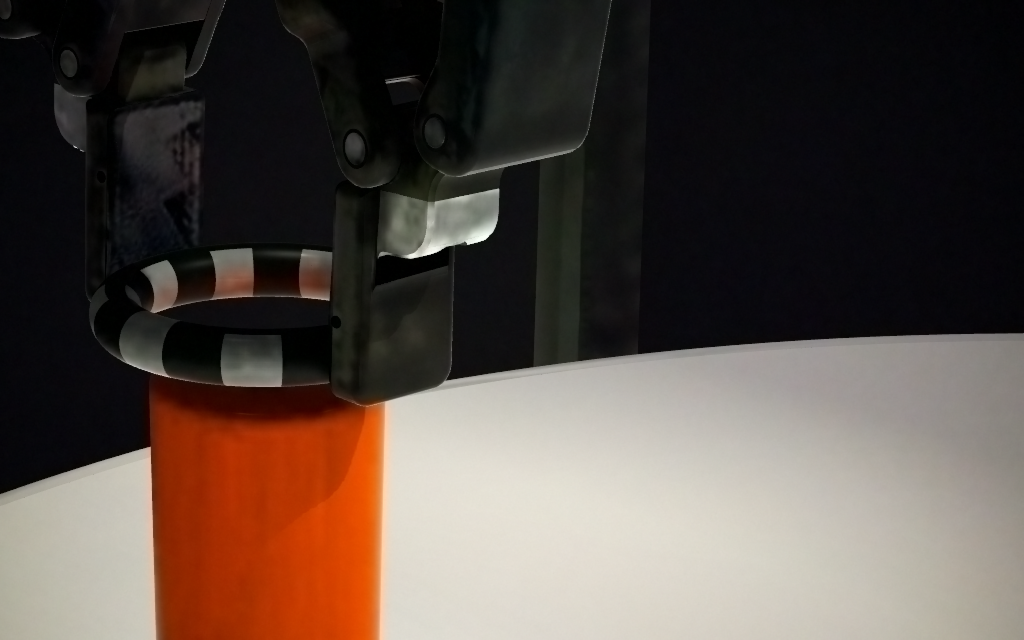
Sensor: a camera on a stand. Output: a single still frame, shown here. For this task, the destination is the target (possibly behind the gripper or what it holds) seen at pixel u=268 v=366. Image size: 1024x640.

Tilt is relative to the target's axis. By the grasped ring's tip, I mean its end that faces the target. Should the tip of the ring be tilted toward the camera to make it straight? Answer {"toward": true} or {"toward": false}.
{"toward": false}
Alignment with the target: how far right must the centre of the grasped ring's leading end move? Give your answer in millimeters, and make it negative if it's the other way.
0.2
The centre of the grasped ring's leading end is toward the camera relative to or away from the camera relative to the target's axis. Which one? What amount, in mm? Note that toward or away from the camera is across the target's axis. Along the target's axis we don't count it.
toward, 0.7 mm
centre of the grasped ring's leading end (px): (267, 339)
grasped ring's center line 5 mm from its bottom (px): (266, 311)
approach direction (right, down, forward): [-0.02, 0.93, 0.36]
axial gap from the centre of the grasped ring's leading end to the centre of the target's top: 5.2 mm
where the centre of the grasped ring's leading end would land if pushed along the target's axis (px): (267, 367)
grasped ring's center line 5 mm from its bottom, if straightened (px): (266, 311)
